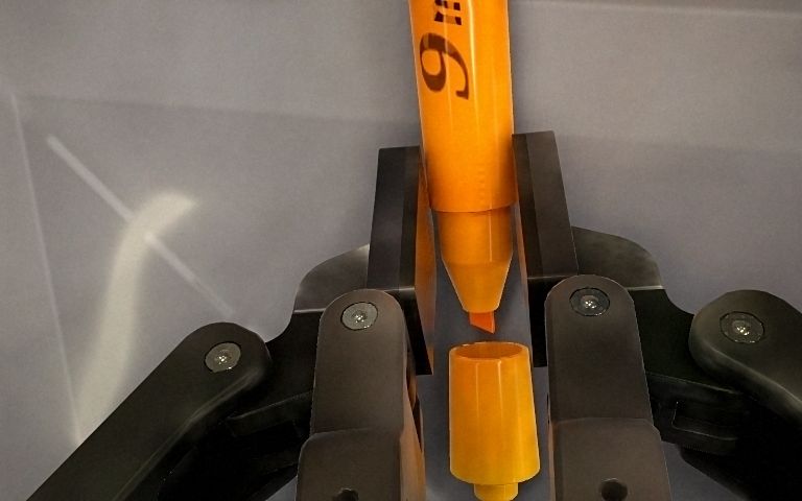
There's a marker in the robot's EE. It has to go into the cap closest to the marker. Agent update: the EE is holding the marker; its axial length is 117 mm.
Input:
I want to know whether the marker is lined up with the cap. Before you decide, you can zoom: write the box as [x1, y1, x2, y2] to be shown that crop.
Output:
[370, 140, 630, 400]
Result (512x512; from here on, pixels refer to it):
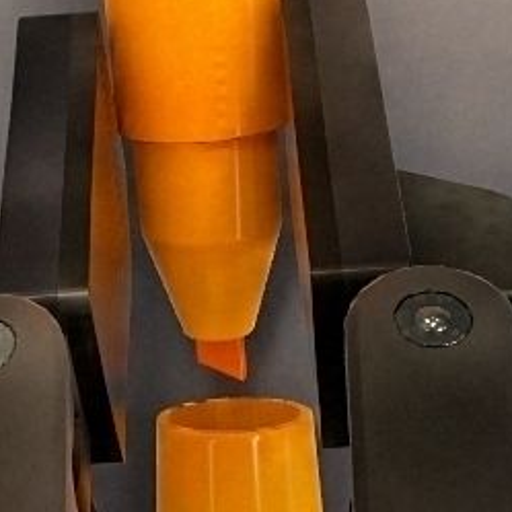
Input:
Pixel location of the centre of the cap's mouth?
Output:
(233,414)
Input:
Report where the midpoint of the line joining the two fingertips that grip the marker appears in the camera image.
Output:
(199,83)
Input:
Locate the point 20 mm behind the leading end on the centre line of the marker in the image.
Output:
(214,186)
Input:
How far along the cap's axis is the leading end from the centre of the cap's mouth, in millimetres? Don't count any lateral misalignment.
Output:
4.2 mm
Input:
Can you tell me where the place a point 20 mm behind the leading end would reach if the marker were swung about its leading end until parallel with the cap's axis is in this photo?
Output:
(217,181)
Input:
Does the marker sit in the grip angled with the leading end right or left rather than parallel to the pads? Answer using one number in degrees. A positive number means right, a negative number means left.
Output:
0
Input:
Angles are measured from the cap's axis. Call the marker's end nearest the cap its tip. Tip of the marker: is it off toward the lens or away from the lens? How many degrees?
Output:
Away from the lens, 9°
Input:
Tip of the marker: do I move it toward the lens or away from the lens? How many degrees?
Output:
Toward the lens, 9°
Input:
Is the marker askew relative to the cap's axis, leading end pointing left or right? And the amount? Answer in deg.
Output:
1 degree right
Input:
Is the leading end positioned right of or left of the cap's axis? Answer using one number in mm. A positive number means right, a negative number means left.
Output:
-0.4
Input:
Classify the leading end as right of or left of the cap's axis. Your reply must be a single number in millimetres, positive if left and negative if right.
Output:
0.4
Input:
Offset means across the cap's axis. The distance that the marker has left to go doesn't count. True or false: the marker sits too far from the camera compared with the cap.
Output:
False
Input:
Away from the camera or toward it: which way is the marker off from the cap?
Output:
toward
